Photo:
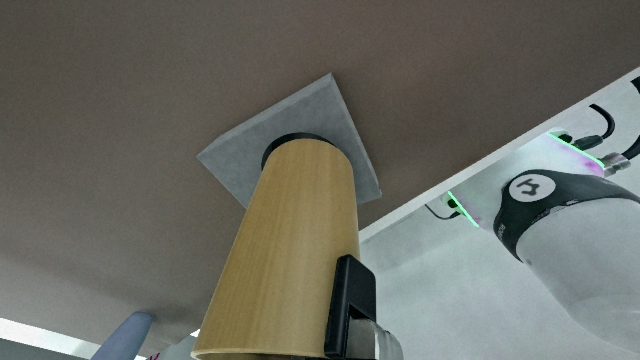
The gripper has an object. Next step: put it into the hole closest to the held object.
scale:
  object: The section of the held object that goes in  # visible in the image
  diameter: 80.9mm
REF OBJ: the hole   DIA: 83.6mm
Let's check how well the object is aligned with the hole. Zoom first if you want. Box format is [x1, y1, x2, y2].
[140, 10, 490, 360]
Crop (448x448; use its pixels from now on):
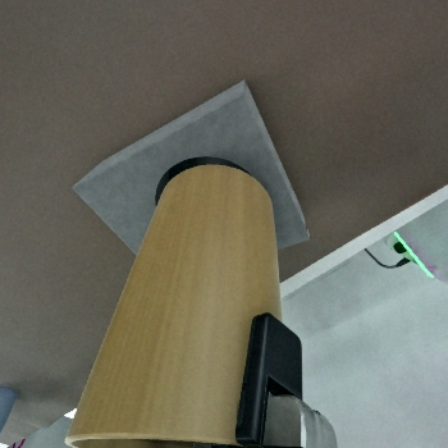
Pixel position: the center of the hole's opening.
x=209, y=209
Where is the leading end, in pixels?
x=216, y=211
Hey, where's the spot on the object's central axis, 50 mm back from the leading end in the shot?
x=209, y=267
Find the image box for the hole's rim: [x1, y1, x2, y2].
[155, 156, 265, 250]
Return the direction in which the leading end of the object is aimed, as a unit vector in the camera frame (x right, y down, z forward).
[0.05, -0.68, 0.73]
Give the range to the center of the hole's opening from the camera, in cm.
19.7 cm
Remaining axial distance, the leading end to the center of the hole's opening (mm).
7 mm
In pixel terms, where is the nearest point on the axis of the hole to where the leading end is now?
x=208, y=214
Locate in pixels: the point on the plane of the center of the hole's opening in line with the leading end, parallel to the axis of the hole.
x=217, y=206
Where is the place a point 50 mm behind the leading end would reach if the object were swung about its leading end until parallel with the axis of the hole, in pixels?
x=207, y=259
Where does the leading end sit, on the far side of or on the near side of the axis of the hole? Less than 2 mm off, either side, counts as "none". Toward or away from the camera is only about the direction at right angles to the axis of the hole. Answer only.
near side
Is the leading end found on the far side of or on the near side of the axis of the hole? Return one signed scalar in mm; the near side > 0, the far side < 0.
+4
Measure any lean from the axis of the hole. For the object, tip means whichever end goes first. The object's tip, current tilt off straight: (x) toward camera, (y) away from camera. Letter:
x
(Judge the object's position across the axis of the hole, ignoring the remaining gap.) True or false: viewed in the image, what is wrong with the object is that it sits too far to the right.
True
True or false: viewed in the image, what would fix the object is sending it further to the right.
False
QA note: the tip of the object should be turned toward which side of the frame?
Right
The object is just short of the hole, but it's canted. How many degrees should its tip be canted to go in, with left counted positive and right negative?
-2°
